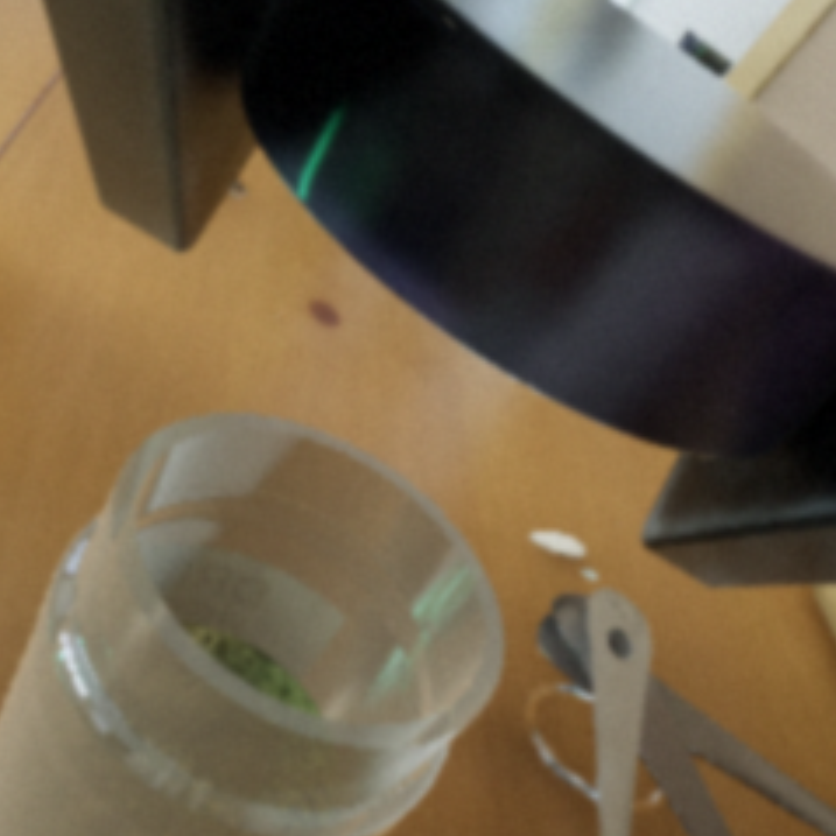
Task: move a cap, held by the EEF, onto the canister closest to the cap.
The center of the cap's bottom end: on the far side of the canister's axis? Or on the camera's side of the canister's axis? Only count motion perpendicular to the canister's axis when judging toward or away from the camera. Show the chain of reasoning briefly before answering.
Leading end at (534, 234), canister at (323, 560)
Gap along the axis ≈ 33.6 mm
Pushed straight on, it lands at (325, 546)
Its miss has a component of 12.7 px away from the camera
Scale that way ≈ 6.94 px/mm
Offset = 12.7 / 6.94 = 1.8 mm
=> far side
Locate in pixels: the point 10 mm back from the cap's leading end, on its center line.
(624, 100)
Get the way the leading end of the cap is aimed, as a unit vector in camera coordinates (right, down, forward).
[-0.47, 0.64, 0.61]
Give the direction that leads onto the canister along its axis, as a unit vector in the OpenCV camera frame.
[-0.47, 0.65, 0.59]
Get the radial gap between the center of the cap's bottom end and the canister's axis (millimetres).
1.9
